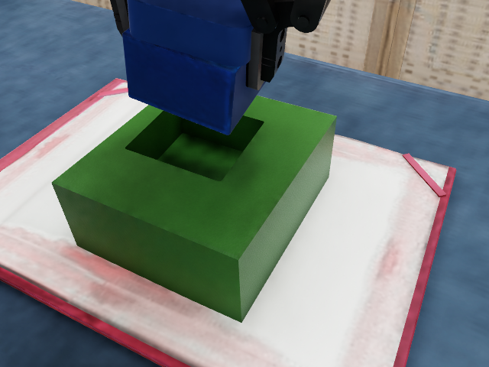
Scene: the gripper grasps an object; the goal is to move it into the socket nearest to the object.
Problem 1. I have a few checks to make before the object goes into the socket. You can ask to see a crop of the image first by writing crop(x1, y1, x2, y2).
crop(40, 0, 320, 280)
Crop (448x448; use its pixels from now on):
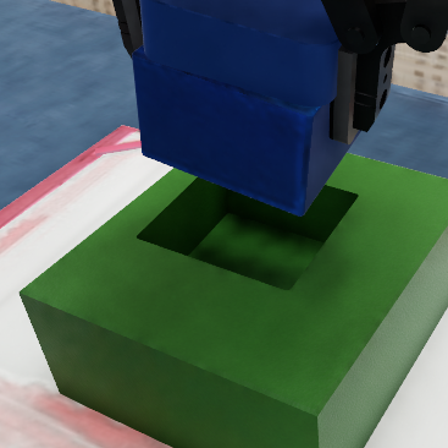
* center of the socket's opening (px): [250, 215]
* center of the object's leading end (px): [256, 143]
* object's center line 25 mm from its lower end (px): [258, 80]
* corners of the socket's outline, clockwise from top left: [127, 234], [221, 155], [368, 196], [287, 291]
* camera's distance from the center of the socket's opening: 28.4 cm
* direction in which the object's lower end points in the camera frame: [-0.09, 0.70, 0.71]
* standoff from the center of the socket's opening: 29.5 mm
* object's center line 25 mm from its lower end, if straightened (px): [249, 77]
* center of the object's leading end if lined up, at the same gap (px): [242, 147]

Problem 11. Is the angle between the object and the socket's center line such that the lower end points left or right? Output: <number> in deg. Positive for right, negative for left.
-6

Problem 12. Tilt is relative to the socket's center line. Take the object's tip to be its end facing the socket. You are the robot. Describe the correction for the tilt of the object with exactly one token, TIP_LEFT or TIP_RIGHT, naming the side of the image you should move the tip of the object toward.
TIP_RIGHT

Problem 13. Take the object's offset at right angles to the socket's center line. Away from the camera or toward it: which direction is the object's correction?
Toward the camera.

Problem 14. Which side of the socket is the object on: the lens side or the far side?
the far side

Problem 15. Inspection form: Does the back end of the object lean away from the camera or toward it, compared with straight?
The back end leans 5° toward the camera.

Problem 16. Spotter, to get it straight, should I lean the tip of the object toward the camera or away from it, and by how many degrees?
Toward the camera, 5°

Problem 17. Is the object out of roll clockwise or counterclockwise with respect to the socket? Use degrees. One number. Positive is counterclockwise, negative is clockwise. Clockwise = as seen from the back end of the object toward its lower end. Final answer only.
+3

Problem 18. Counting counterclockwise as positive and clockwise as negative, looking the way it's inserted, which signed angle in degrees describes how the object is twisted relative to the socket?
3°

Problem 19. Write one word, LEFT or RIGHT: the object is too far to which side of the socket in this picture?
RIGHT

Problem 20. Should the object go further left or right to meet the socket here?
left
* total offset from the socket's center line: 5.4 mm
